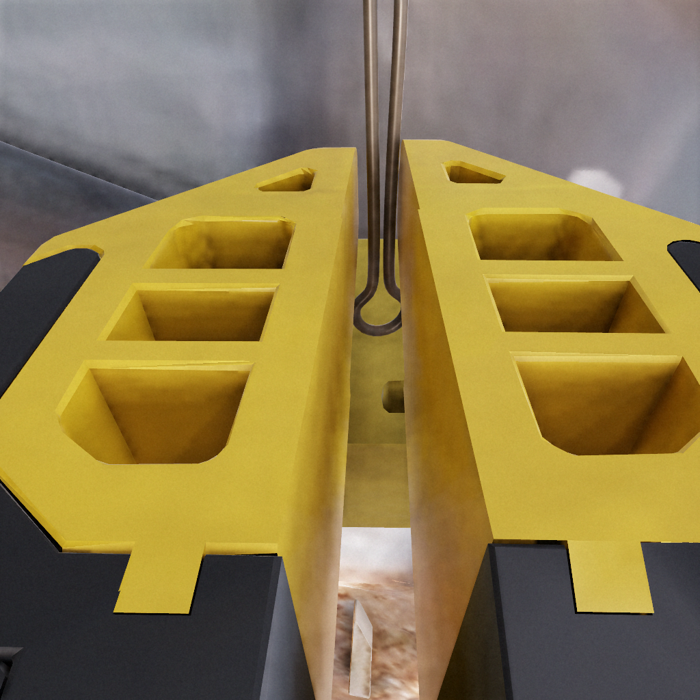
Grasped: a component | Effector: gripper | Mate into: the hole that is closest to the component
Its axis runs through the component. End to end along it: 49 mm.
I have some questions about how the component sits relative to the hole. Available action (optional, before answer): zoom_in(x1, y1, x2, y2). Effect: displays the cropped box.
zoom_in(230, 100, 570, 440)
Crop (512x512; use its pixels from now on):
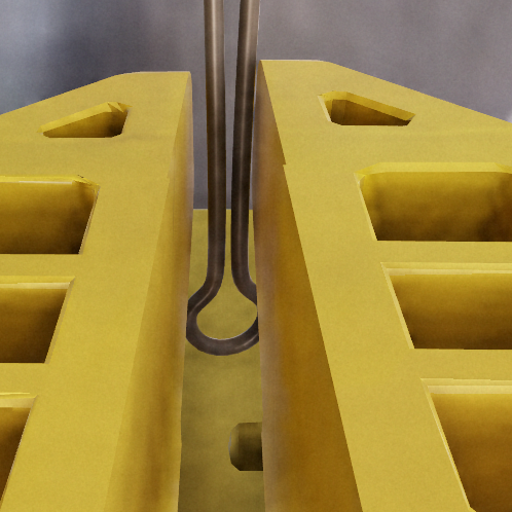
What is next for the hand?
Swing the component's rear end 18 deg to the near side, pivoting on its leading end. Shift the component 6.5 mm right. Then slide it straight in.
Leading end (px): [226, 353]
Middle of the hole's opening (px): [290, 445]
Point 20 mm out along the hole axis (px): [303, 334]
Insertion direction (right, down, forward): [0.02, 0.52, 0.85]
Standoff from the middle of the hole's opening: 15.5 mm
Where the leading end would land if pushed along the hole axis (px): [225, 437]
